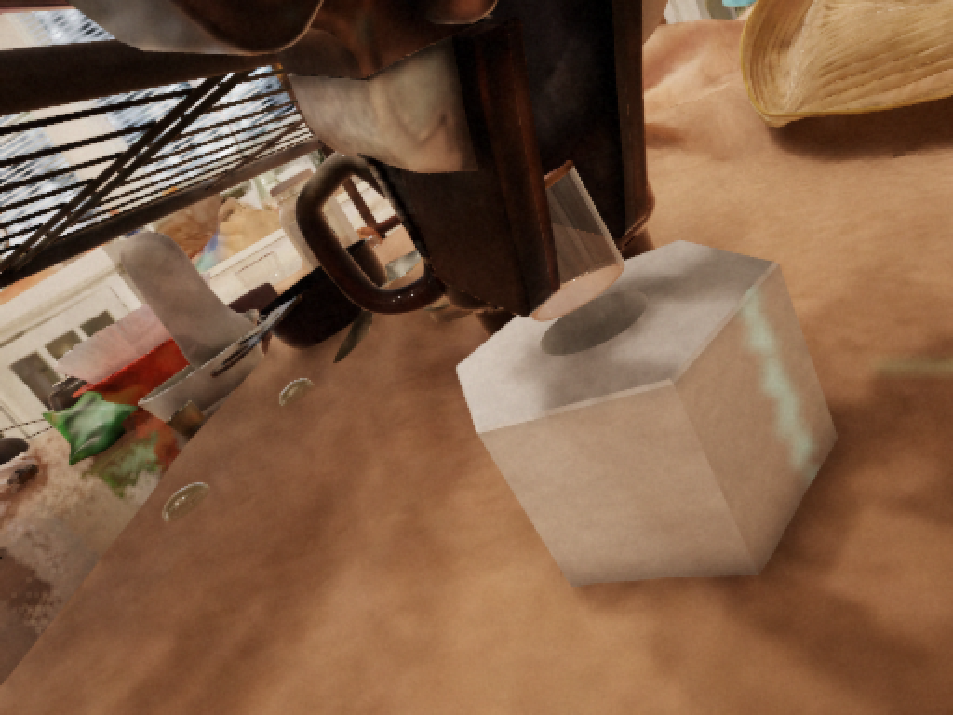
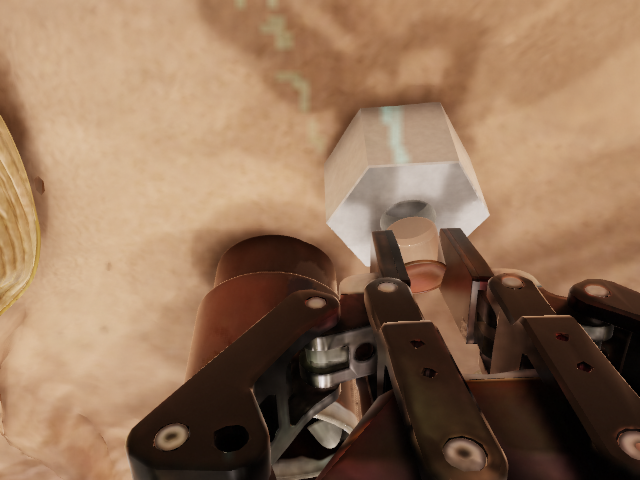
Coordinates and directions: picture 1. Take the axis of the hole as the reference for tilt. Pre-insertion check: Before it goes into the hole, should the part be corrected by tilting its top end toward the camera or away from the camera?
Its top end should be tilted 4.2° toward the camera.

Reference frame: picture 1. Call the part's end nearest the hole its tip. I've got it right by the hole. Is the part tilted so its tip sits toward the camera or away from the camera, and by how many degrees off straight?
Tip toward the camera, 4.2°

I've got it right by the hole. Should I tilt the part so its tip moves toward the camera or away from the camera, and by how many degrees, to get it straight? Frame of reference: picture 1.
Tip away from the camera, 4.2°

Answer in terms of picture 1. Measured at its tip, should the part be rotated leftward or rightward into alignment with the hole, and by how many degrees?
Leftward, 5.1°

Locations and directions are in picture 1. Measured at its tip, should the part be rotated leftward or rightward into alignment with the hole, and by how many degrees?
Leftward, 5.1°
